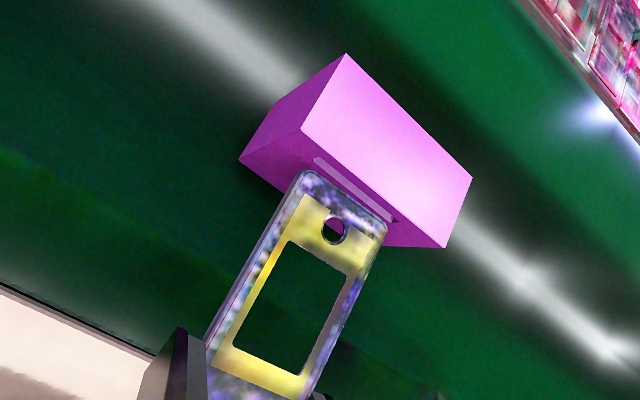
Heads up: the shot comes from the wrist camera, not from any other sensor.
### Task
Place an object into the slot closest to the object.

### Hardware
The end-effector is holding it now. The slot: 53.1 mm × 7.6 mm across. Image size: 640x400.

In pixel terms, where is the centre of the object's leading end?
[348, 196]

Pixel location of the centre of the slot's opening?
[357, 192]

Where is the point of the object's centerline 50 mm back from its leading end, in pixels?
[296, 298]

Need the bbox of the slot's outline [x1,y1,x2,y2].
[310, 156, 400, 222]

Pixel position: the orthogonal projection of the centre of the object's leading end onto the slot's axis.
[352, 202]

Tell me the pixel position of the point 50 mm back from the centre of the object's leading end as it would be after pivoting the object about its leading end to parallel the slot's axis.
[296, 297]

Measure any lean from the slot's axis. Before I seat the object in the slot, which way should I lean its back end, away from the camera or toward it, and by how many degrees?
Toward the camera, by 4 degrees.

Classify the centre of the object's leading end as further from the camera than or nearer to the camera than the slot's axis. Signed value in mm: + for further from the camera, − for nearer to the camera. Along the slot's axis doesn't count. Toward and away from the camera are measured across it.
-3.4

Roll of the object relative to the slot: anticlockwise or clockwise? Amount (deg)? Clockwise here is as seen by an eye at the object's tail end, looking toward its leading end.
0°
